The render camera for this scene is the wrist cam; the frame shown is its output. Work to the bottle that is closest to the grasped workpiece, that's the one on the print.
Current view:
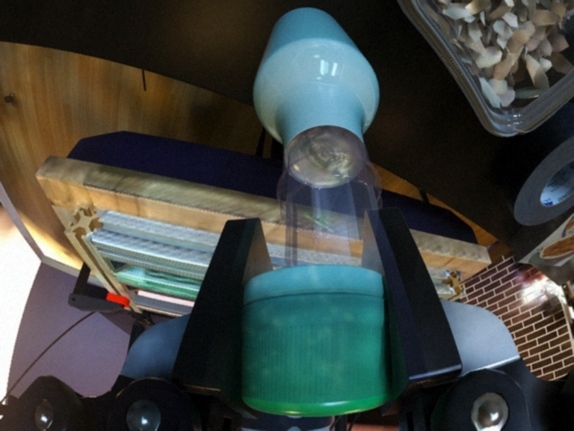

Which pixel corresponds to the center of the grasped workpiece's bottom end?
(315, 290)
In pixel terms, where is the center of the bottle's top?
(336, 266)
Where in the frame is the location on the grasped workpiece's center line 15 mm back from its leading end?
(317, 373)
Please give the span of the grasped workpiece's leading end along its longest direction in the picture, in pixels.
143
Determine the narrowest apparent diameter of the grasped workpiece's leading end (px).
44
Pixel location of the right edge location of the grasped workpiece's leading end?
(385, 284)
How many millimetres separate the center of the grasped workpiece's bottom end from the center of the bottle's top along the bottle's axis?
5.5 mm
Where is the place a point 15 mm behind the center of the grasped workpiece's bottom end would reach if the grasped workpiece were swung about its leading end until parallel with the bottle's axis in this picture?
(316, 373)
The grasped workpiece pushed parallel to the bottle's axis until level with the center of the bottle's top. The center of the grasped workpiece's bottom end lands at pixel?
(314, 263)
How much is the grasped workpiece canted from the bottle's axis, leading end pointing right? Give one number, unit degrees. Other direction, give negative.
0.0
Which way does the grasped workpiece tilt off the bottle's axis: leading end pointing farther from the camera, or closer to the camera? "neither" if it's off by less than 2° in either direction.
Closer
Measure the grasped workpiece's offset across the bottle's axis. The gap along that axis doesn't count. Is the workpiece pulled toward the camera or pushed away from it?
pulled
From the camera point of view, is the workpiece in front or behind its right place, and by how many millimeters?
In front, 1.7 mm
